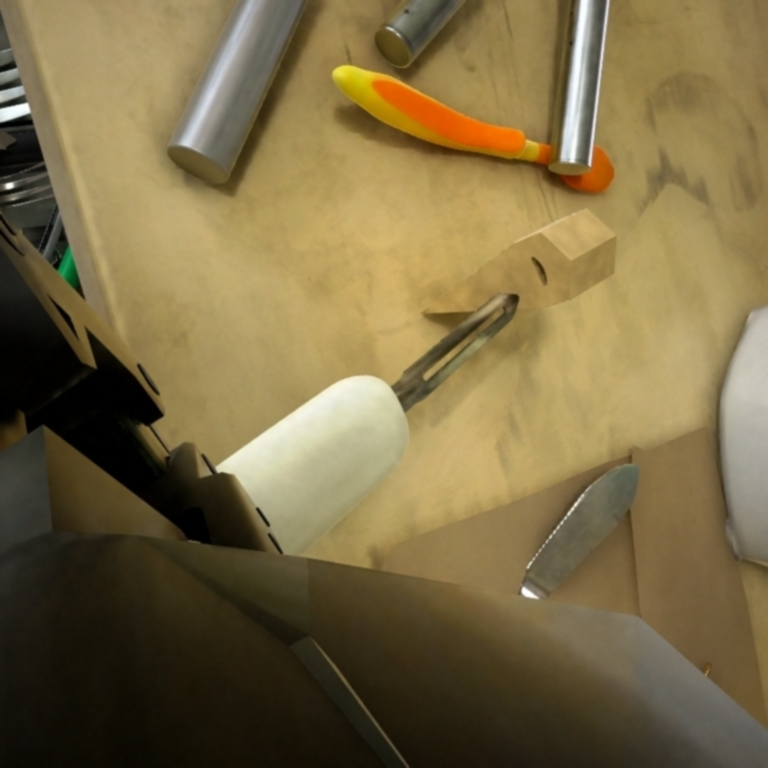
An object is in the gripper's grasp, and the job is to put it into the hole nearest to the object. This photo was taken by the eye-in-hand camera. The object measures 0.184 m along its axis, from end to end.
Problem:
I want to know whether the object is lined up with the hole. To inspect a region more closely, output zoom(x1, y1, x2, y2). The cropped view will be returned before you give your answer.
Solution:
zoom(440, 230, 580, 370)
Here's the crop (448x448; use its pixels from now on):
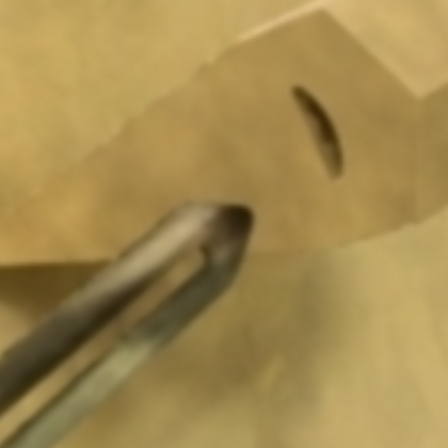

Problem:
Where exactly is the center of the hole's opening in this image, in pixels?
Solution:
[322, 132]

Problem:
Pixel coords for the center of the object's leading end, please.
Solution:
[250, 212]

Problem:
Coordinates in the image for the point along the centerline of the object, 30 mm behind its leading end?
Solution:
[83, 346]

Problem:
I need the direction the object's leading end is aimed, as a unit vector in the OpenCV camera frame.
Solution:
[0.63, -0.49, 0.60]

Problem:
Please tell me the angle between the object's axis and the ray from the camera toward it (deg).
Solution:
41 deg

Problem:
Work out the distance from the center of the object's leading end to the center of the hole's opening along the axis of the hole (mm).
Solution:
6.9 mm

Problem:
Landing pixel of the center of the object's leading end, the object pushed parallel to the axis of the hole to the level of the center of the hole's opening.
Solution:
[294, 187]

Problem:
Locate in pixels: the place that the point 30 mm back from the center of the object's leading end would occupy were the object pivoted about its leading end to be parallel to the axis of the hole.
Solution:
[45, 329]

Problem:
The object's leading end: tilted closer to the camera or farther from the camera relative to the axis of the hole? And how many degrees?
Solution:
farther, 6 deg

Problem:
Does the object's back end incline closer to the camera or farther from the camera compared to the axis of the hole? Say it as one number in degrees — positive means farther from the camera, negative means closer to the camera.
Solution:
-6

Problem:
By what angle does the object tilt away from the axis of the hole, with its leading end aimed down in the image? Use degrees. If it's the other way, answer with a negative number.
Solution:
-6

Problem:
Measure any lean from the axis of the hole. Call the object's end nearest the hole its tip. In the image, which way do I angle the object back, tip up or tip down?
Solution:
Tip down

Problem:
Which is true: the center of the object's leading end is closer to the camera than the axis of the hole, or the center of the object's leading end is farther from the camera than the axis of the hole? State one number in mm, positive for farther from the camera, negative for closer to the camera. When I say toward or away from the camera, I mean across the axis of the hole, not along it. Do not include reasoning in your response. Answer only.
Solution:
7.3

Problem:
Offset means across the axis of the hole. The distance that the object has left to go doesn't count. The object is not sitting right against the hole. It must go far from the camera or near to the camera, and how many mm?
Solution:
Near to the camera, by 7.3 mm.
